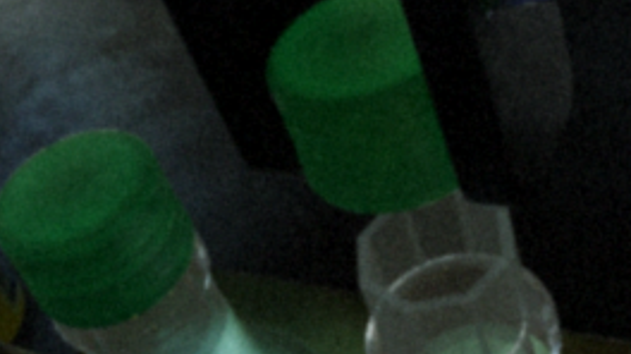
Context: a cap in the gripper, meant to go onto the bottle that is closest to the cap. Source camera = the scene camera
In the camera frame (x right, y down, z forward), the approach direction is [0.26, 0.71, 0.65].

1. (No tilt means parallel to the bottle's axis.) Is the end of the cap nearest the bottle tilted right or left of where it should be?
right
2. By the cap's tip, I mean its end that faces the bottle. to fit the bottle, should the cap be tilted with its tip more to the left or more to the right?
left
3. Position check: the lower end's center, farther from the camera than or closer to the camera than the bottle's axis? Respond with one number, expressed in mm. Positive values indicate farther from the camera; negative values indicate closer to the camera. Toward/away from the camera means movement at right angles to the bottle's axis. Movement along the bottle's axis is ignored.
+11.4
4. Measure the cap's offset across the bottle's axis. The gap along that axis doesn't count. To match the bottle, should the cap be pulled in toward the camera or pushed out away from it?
Pulled in
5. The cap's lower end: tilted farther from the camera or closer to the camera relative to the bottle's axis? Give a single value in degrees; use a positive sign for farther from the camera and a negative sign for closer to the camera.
-3
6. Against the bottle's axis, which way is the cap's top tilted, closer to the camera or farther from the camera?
farther
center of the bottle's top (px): (433, 245)
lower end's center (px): (406, 149)
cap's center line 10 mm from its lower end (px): (383, 88)
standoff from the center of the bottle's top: 5.8 mm
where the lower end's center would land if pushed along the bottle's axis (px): (416, 181)
